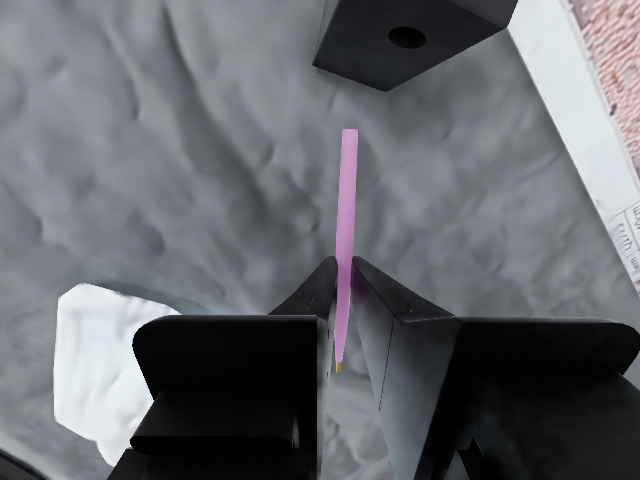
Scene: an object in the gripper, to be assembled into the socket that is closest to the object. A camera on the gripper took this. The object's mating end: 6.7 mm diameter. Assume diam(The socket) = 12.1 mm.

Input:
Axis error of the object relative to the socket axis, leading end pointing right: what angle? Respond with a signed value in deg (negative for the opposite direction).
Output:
-13.1

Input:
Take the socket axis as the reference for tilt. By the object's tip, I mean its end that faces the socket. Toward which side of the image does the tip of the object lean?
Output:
Left

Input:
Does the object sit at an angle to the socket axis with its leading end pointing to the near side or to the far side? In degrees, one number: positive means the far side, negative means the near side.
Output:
-8.7

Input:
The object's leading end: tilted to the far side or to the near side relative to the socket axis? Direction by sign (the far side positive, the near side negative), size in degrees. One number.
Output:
-8.7

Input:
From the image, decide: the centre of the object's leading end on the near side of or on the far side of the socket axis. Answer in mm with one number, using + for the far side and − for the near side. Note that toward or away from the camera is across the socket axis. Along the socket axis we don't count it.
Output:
-1.9
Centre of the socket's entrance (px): (406, 38)
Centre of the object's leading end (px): (350, 129)
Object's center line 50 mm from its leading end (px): (344, 257)
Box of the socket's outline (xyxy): [388, 26, 426, 48]
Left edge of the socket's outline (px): (388, 33)
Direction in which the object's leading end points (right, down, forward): [0.00, -0.91, -0.41]
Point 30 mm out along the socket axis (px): (376, 137)
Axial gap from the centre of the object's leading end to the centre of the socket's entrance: 29.8 mm
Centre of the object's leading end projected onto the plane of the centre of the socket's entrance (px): (377, 28)
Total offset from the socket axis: 9.9 mm
